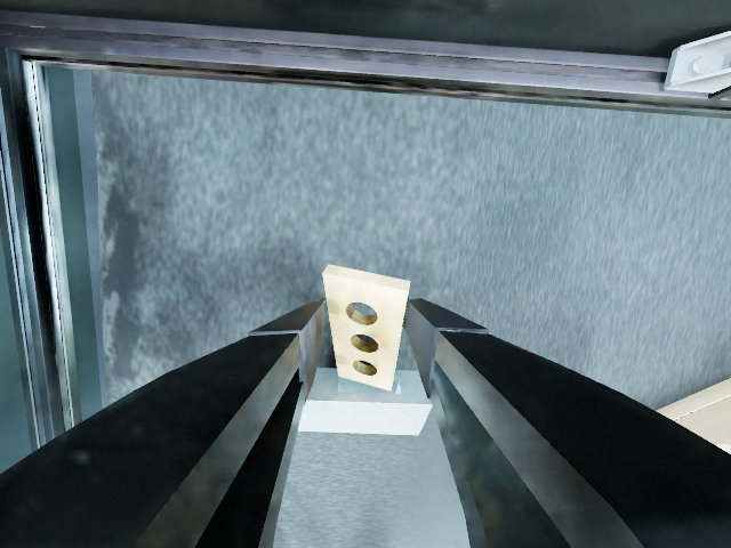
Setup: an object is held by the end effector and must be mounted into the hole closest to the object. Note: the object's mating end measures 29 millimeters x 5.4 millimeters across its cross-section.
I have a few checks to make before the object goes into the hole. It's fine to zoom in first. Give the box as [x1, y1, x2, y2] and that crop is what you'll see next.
[310, 260, 490, 440]
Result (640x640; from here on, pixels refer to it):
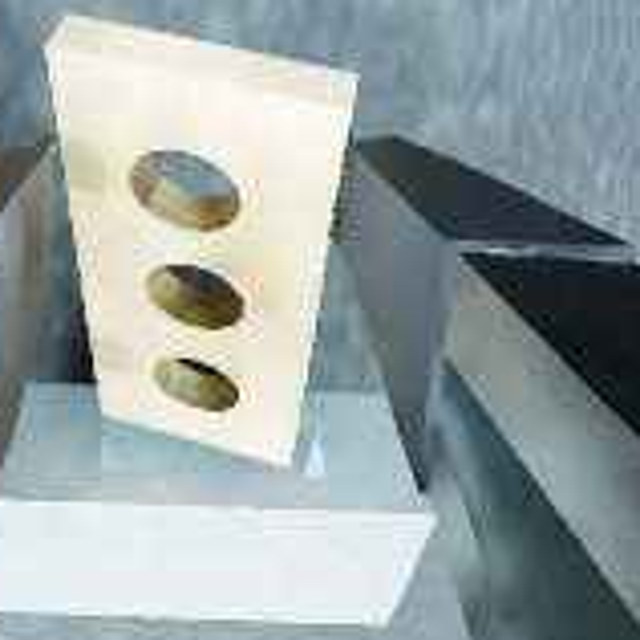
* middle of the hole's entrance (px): [211, 440]
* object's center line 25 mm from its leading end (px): [199, 328]
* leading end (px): [198, 424]
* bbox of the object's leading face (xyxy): [101, 382, 296, 469]
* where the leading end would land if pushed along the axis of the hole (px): [198, 440]
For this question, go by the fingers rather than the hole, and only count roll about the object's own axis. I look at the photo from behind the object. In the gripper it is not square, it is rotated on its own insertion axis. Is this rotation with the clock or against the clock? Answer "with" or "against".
with
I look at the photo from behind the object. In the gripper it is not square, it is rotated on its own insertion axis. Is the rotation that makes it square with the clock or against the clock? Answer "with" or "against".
against
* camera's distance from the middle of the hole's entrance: 14.8 cm
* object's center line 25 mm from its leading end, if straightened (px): [199, 334]
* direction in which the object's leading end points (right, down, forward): [0.00, 0.76, 0.65]
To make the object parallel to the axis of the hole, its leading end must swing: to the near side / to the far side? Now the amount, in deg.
far side, 2.0 degrees
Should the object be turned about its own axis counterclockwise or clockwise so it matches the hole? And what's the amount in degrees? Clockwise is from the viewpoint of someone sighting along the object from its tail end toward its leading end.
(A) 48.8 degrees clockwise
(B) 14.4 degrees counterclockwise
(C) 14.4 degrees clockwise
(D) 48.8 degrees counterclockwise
B
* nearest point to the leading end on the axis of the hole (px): [212, 424]
